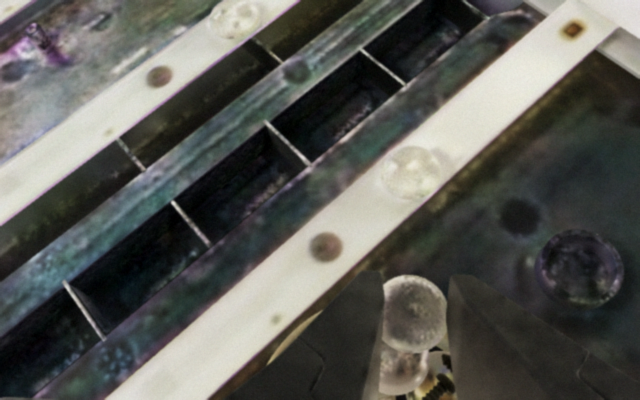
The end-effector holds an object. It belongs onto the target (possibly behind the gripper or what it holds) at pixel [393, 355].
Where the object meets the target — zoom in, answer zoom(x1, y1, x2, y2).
zoom(300, 200, 500, 400)
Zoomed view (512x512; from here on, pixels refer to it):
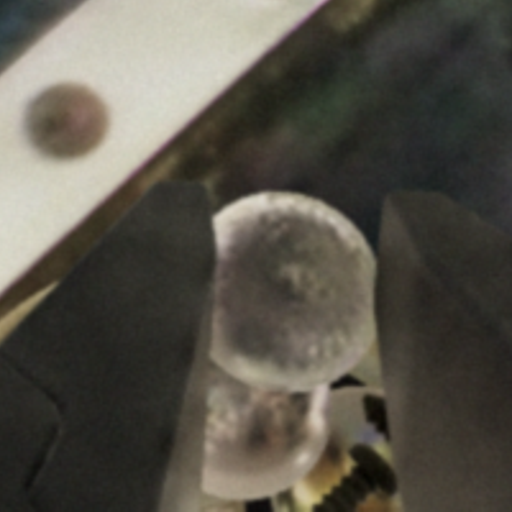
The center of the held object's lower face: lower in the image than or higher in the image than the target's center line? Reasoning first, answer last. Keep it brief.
Lower end at (281, 291), target at (239, 397)
Gap along the axis ≈ 8.5 mm
Pushed straight on, it lands at (275, 314)
Its miss has a component of 82.4 px toward the top of the picture
Scale that way ≈ 12.03 px/mm
Offset = 82.4 / 12.03 = 6.8 mm
Final answer: Higher
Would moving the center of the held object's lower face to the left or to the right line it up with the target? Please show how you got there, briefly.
Lower end at (281, 291), target at (239, 397)
Gap along the axis ≈ 8.5 mm
Pushed straight on, it lands at (275, 314)
Its miss has a component of 41.0 px to the right
Scale that way ≈ 11.96 px/mm
Offset = 41.0 / 11.96 = 3.4 mm
Final answer: Left
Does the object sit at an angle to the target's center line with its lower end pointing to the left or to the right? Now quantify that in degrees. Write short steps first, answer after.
Lower end at (281, 291)
10 mm back along its center line: (299, 269)
If it were straight, that would be at (289, 260)
The difference has a component of 9.9 px to the right
At about 13.75 px/mm, that's 9.9 / 13.75 = 0.7 mm
Its rear end leans asin(0.7 / 10) = 4° that way, so its lower end points to the left
Final answer: Left, 4°
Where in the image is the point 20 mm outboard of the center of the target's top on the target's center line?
(248, 351)
